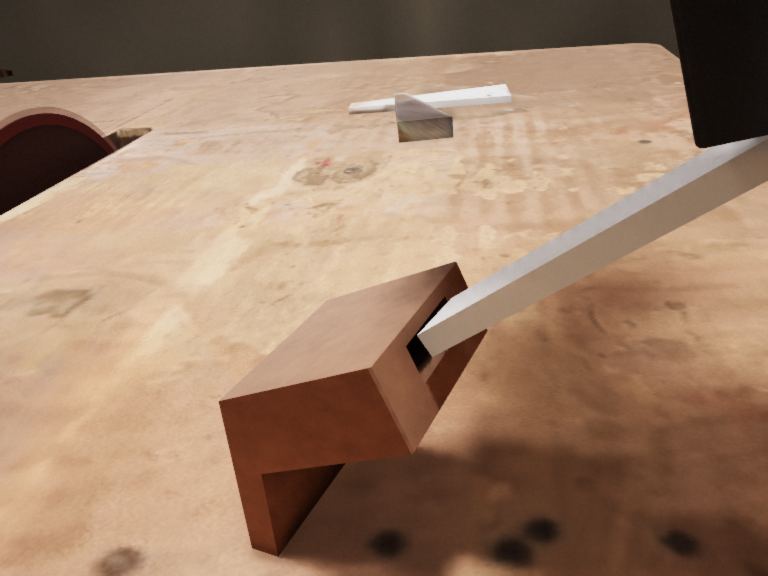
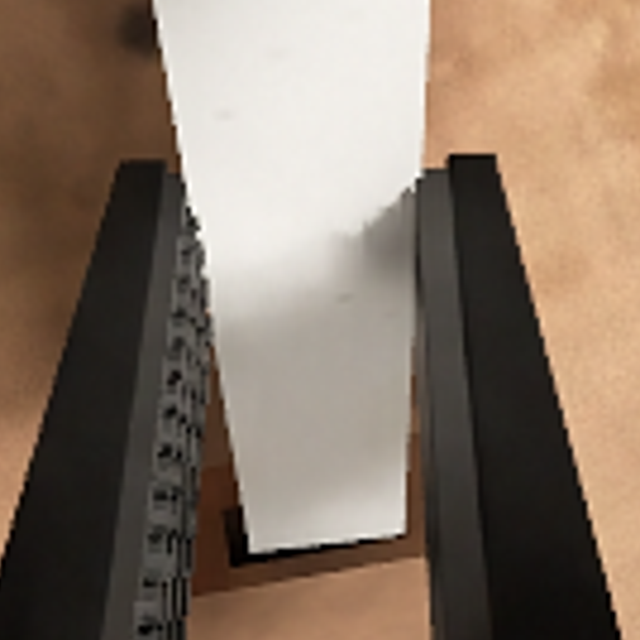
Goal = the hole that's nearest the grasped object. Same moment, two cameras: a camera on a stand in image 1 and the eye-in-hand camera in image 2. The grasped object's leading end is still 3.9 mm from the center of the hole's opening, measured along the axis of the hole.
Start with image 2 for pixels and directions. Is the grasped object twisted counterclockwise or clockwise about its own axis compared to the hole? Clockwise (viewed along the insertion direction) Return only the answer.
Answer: clockwise
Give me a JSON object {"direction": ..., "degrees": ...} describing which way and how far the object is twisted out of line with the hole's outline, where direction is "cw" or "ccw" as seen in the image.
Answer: {"direction": "cw", "degrees": 3.6}
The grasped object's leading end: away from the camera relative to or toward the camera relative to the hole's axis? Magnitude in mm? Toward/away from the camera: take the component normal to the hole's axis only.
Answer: 2.8 mm toward
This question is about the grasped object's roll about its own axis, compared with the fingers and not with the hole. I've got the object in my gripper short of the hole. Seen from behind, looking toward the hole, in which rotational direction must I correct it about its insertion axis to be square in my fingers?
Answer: Clockwise
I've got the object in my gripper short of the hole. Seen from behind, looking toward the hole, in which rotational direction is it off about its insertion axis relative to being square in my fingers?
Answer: Counter-clockwise
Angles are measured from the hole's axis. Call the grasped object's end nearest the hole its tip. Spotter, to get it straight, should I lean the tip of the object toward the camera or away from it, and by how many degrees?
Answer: Toward the camera, 13.5°
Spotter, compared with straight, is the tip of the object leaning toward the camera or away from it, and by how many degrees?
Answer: Away from the camera, 13.5°
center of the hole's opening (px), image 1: (435, 337)
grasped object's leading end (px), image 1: (442, 326)
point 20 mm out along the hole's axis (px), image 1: (511, 319)
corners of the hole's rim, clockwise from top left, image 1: (444, 296), (460, 330), (424, 384), (406, 346)
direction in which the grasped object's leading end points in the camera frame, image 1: [-0.69, 0.44, 0.57]
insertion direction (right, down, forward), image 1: [-0.81, 0.24, 0.54]
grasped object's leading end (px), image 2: (324, 523)
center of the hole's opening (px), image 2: (313, 522)
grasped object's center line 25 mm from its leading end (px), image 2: (319, 448)
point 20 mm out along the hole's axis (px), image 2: (304, 434)
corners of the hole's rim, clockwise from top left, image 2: (220, 509), (393, 479), (408, 537), (230, 568)
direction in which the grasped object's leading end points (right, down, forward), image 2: [0.07, 0.52, 0.85]
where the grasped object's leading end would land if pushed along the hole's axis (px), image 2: (325, 539)
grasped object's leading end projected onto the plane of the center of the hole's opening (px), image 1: (428, 329)
